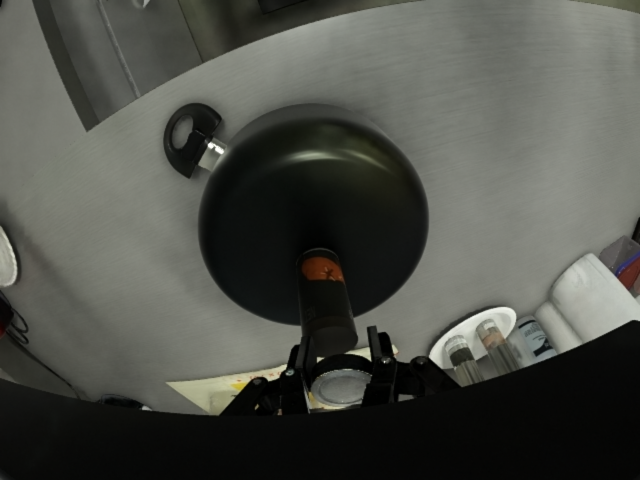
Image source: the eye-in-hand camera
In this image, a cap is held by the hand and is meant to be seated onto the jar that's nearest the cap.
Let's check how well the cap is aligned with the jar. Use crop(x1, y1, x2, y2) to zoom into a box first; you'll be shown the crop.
crop(280, 270, 440, 430)
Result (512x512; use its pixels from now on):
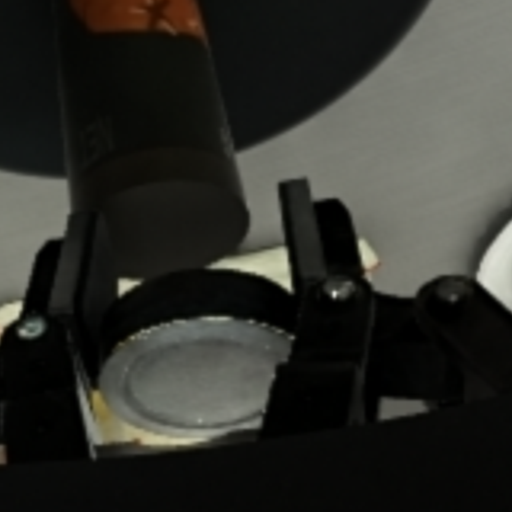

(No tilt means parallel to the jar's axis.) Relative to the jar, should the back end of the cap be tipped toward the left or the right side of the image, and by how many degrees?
Toward the right side, 6 degrees

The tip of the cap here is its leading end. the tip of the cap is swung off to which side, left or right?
right

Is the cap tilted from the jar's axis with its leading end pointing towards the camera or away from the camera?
away

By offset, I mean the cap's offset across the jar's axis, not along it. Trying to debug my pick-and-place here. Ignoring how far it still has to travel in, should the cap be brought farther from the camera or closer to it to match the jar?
Farther

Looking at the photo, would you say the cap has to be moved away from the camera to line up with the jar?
Yes
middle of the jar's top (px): (162, 235)
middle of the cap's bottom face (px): (202, 333)
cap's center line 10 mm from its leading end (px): (205, 374)
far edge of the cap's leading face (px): (210, 388)
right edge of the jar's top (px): (251, 218)
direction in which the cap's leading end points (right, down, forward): [0.01, -0.46, 0.89]
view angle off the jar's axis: 56°
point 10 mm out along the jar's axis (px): (169, 272)
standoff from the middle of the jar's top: 32.1 mm
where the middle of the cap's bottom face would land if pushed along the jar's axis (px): (178, 205)
